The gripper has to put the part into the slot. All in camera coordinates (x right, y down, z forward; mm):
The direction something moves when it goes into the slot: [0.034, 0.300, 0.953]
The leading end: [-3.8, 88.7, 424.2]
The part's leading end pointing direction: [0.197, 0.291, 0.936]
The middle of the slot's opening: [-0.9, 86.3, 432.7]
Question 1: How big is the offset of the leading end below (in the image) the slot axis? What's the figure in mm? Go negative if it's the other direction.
4.9

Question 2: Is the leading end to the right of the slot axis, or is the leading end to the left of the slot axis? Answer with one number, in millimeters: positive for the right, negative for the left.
-2.6

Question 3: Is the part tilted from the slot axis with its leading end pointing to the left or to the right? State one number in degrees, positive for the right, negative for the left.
9
